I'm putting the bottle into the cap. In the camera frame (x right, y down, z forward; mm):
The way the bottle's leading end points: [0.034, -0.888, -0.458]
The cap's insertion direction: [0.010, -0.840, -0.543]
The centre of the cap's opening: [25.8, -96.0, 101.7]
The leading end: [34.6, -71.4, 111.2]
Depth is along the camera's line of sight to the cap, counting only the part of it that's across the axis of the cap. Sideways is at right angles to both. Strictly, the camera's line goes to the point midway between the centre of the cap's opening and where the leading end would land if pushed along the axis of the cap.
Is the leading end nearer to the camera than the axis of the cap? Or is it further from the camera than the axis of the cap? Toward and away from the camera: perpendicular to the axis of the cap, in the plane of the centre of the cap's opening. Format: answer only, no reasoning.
Nearer

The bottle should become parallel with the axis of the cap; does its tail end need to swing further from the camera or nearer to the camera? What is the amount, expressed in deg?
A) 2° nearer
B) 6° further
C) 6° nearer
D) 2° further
B

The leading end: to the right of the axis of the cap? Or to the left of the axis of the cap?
Right
